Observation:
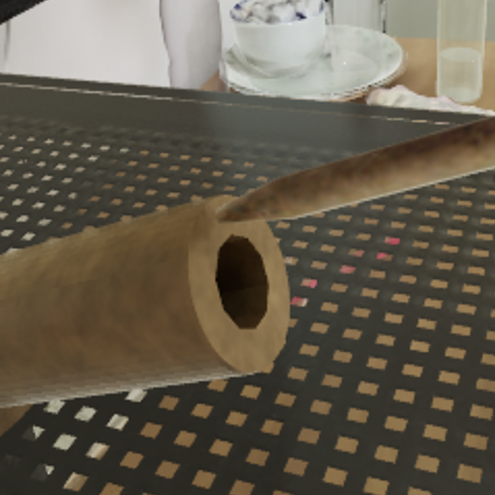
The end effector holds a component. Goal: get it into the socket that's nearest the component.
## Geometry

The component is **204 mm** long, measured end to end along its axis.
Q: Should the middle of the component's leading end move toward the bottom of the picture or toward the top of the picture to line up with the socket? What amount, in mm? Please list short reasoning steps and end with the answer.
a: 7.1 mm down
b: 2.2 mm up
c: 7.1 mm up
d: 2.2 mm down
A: Leading end at (219, 215), socket at (243, 281)
Gap along the axis ≈ 1.7 mm
Pushed straight in, it lands at (206, 219)
Its miss has a component of 69.1 px toward the top of the picture
Scale that way ≈ 9.71 px/mm
Offset = 69.1 / 9.71 = 7.1 mm
Answer: a

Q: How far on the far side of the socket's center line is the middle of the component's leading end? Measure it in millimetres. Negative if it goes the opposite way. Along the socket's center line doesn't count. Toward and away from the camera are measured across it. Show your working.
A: Leading end at (219, 215), socket at (243, 281)
Gap along the axis ≈ 1.7 mm
Pushed straight in, it lands at (206, 219)
Its miss has a component of 22.3 px to the near side
Scale that way ≈ 5.4 px/mm
Offset = 22.3 / 5.4 = 4.1 mm
Answer: -4.1
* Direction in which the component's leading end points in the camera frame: [-0.84, 0.23, 0.50]
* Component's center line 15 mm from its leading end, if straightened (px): (353, 181)
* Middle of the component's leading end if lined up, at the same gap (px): (256, 279)
